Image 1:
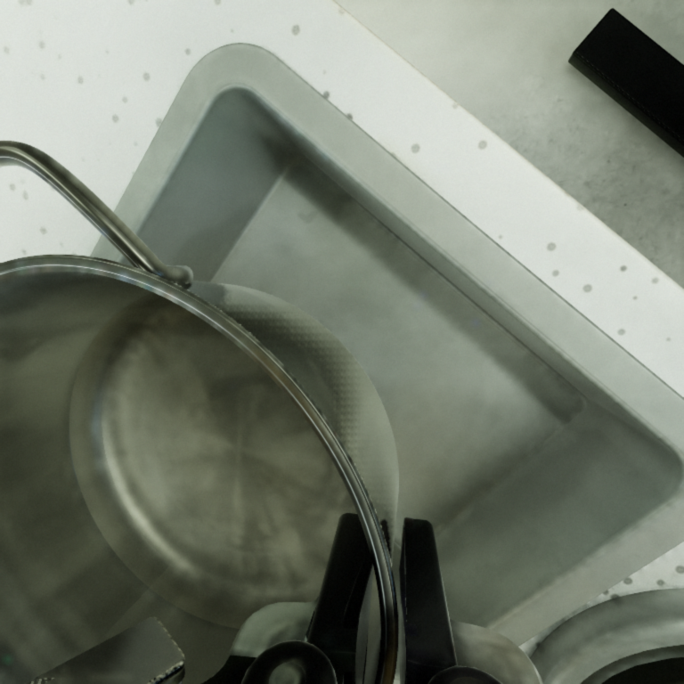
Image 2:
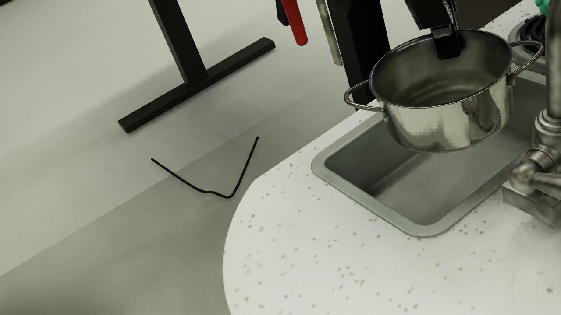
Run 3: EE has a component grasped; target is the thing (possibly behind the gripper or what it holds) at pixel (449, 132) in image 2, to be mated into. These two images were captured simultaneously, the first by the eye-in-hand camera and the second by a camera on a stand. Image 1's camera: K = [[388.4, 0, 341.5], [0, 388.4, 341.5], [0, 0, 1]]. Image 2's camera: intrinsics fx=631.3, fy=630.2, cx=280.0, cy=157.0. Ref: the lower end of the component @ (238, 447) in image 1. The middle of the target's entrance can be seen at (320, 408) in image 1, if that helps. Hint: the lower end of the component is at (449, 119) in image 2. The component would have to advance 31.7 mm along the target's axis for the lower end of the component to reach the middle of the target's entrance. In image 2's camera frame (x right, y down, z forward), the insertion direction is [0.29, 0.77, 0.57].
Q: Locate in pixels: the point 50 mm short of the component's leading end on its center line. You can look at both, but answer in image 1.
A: (132, 534)

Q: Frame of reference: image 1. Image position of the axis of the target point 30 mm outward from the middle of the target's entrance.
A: (294, 438)

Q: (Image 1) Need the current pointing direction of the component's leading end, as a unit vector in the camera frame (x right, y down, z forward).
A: [0.26, -0.16, 0.95]

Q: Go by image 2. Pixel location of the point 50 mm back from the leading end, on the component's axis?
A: (440, 76)

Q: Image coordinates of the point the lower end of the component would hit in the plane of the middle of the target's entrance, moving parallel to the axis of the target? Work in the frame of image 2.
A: (453, 144)

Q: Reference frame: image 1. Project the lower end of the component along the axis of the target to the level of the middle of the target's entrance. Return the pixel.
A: (275, 415)

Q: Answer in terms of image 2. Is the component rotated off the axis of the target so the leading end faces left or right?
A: right

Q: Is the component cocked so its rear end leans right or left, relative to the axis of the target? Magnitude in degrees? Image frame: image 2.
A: left, 2°

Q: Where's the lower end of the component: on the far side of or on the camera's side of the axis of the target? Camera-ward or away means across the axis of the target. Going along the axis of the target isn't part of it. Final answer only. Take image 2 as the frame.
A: camera's side

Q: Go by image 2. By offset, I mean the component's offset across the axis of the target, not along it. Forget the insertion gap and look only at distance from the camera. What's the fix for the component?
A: Move it away from the camera.
